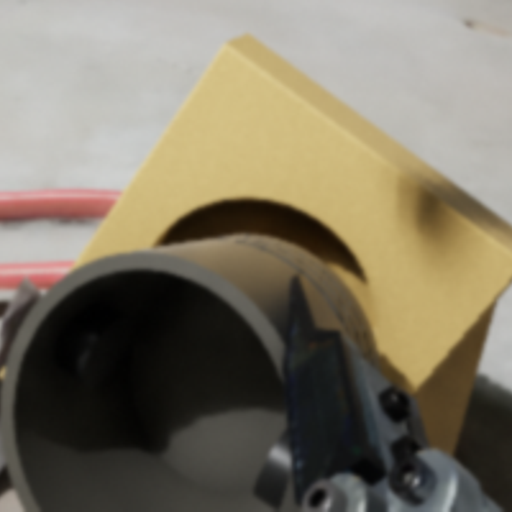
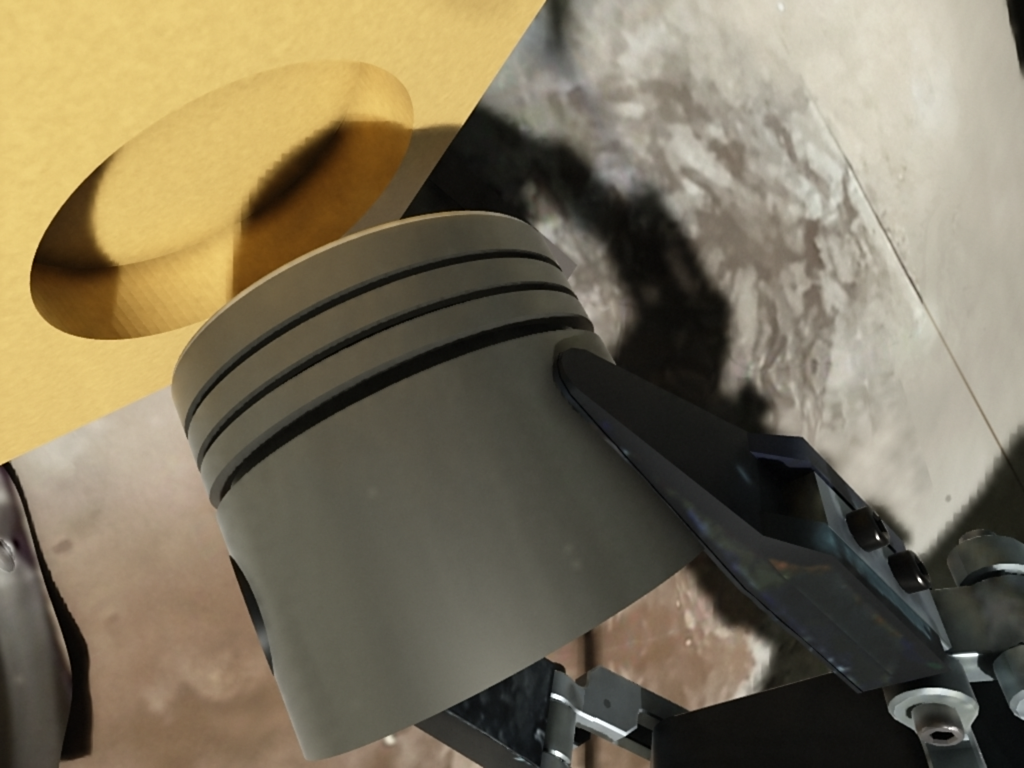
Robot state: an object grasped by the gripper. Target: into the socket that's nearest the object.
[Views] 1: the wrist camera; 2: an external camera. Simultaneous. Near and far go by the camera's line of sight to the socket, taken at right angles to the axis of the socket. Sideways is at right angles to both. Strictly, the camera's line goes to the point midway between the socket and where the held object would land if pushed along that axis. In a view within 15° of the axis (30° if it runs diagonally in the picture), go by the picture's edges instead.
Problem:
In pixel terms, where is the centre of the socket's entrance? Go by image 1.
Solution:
(252,316)

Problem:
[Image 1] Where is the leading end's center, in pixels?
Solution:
(250,369)

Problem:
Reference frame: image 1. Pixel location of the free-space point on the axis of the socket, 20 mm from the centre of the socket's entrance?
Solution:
(236,349)

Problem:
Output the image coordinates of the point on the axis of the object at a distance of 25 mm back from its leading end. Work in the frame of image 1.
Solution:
(204,394)

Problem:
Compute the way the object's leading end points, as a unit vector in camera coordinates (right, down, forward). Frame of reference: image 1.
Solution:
[0.35, 0.03, 0.94]

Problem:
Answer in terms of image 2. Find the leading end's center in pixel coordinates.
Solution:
(377,334)

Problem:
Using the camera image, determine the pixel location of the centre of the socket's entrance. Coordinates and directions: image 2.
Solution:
(251,218)

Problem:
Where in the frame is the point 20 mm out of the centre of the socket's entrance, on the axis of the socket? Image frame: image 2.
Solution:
(328,320)

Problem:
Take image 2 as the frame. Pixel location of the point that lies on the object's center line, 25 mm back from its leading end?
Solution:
(442,473)

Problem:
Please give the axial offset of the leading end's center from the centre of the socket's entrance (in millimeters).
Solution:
26

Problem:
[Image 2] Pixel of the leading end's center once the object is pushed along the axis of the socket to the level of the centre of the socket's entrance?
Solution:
(279,206)

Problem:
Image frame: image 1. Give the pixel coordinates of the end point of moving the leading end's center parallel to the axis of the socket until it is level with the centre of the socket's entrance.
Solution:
(270,324)

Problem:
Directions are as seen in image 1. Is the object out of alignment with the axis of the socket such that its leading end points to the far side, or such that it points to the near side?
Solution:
Far side

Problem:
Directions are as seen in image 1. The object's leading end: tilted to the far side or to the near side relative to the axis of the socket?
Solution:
Far side

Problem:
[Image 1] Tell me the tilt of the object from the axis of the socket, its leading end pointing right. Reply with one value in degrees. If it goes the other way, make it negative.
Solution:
15

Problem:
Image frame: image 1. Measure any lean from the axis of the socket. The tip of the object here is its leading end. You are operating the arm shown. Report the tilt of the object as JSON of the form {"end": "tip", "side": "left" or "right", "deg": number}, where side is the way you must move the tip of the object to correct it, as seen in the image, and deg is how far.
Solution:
{"end": "tip", "side": "left", "deg": 15}

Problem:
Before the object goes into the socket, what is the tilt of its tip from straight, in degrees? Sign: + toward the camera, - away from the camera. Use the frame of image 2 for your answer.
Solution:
-13°

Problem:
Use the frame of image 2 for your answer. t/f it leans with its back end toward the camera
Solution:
true
